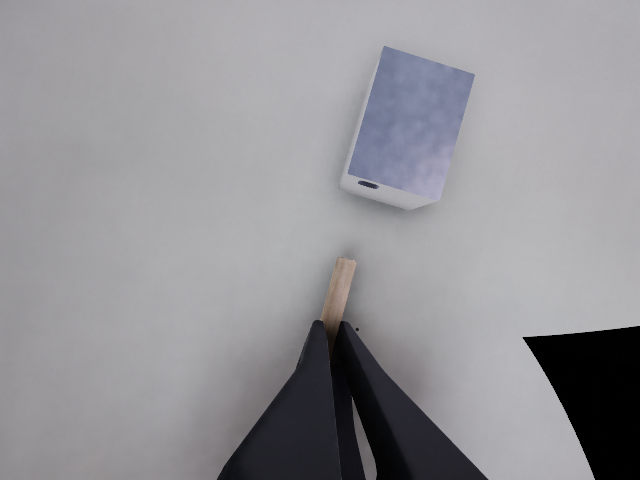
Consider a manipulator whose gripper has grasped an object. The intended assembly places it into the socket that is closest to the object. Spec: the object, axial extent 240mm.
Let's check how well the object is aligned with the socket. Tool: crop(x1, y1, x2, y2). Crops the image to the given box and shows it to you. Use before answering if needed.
crop(270, 150, 460, 340)
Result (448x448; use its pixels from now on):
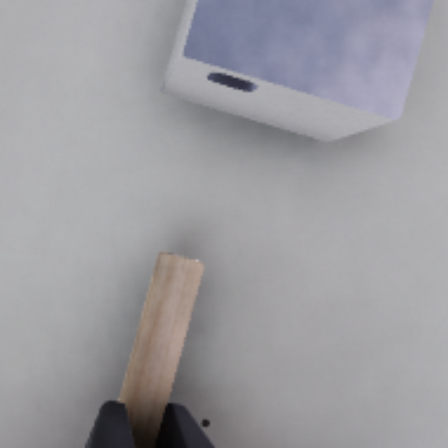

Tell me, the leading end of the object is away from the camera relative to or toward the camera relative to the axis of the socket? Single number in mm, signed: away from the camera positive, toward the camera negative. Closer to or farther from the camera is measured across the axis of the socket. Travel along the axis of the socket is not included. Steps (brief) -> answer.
Leading end at (181, 256), socket at (232, 82)
Gap along the axis ≈ 29.7 mm
Pushed straight in, it lands at (230, 85)
Its miss has a component of 3.3 px away from the camera
Scale that way ≈ 1.33 px/mm
Offset = 3.3 / 1.33 = 2.5 mm
So: +2.5

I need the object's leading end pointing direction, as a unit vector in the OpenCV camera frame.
[0.26, -0.96, 0.03]

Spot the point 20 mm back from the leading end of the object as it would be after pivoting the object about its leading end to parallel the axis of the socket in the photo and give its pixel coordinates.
(148, 372)
